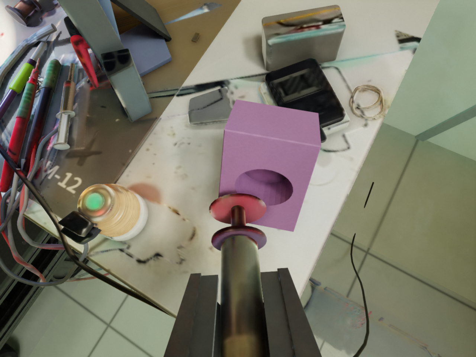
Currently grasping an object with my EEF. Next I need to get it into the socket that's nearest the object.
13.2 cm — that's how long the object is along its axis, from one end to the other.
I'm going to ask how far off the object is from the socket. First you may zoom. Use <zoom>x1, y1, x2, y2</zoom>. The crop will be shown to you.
<zoom>110, 87, 380, 357</zoom>
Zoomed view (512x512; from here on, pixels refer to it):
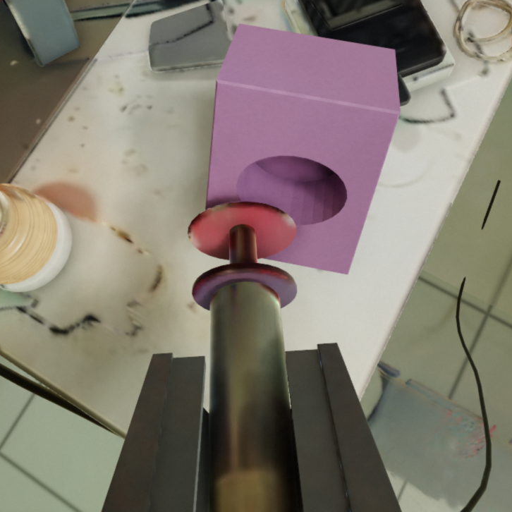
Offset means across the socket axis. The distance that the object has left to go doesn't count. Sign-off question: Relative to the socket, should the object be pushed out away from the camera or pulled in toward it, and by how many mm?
In toward the camera, 10.7 mm
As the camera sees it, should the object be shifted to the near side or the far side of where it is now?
the near side
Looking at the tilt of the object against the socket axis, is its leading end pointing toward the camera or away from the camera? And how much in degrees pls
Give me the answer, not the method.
toward, 3°
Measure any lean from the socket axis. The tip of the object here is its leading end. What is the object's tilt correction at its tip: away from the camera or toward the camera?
The tip needs 3° away from the camera.
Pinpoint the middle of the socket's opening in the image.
(290, 192)
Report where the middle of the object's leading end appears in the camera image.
(241, 227)
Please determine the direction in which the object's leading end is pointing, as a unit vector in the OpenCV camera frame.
[-0.03, -0.67, 0.74]
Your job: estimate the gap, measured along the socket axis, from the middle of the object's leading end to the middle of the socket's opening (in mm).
8.9 mm
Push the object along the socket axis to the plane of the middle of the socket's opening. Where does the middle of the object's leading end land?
(246, 208)
